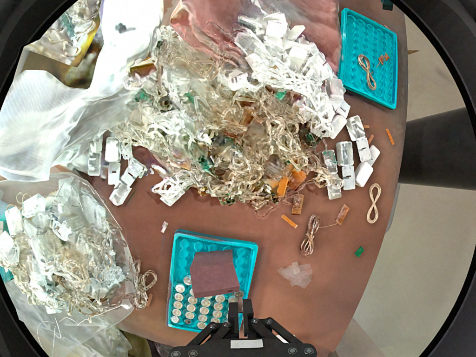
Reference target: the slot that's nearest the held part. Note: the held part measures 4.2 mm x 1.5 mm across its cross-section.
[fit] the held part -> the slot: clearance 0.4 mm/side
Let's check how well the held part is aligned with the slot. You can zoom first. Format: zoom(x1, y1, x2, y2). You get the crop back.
zoom(180, 250, 280, 350)
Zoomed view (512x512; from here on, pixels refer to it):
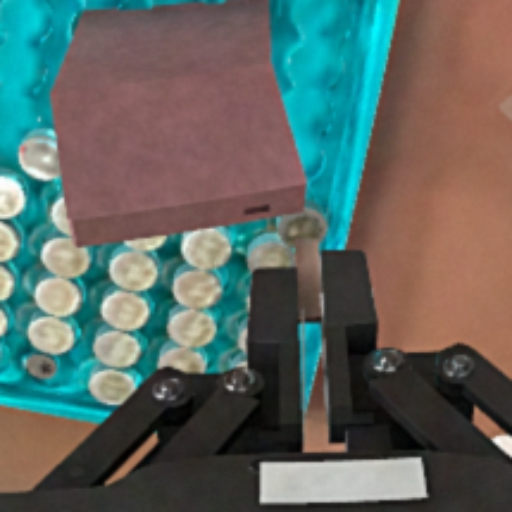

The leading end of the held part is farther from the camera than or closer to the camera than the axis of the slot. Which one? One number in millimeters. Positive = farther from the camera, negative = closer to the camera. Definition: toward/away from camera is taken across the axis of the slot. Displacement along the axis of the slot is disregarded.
7.9

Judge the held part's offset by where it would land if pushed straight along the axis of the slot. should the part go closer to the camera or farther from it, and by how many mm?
closer to the camera, 7.9 mm

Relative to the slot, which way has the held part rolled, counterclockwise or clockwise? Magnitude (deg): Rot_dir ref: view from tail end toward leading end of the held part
Unclear from this view: probably between 30° clockwise and 17° counterclockwise. I'd look again from closer, or from another side.

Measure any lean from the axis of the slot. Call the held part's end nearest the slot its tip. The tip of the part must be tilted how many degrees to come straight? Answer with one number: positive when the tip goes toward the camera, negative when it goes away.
+25°

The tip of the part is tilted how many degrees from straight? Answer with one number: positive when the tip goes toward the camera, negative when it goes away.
-25°

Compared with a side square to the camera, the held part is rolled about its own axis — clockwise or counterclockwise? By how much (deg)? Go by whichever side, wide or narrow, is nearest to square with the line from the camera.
Unclear from this view: somewhere between 20° clockwise and 27° counterclockwise. I'd look again from closer, or from another side.

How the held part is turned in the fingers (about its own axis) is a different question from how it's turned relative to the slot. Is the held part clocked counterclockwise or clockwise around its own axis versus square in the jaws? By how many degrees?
Hard to tell from this view: probably between 38° clockwise and 9° counterclockwise. A closer look or another angle would help.
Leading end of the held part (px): (306, 241)
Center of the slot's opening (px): (258, 209)
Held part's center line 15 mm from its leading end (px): (308, 295)
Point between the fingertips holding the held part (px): (307, 279)
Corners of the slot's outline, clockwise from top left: (244, 209), (272, 204), (272, 210), (244, 215)
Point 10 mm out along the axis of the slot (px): (271, 258)
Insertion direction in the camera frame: [-0.24, -0.52, 0.82]
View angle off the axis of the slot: 61°
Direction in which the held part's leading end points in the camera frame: [-0.02, -0.16, 0.99]
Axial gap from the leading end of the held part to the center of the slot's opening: 4.4 mm
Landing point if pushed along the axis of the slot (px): (300, 220)
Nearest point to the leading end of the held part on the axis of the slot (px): (263, 231)
